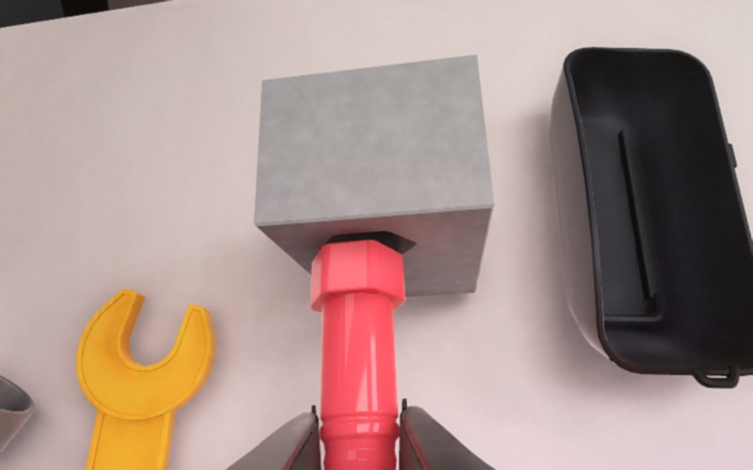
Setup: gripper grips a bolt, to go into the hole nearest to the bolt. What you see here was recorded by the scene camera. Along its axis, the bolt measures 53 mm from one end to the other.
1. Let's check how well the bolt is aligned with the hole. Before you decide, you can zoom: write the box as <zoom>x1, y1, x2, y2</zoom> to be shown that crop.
<zoom>180, 80, 570, 470</zoom>
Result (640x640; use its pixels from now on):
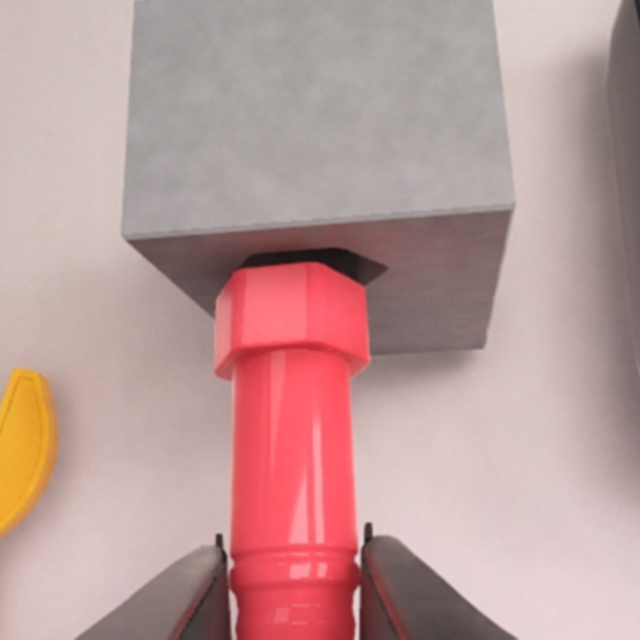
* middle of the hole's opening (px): (308, 273)
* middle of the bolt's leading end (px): (289, 293)
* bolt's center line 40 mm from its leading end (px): (295, 611)
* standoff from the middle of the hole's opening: 3.4 mm
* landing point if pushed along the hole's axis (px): (289, 270)
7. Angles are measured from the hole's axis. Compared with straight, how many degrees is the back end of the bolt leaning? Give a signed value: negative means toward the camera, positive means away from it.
-9°
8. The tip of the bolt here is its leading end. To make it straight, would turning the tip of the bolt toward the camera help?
Yes
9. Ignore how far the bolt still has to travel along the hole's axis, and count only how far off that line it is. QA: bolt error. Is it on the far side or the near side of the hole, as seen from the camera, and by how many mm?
Near side, 1.6 mm
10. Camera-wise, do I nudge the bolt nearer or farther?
farther
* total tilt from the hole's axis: 9 deg
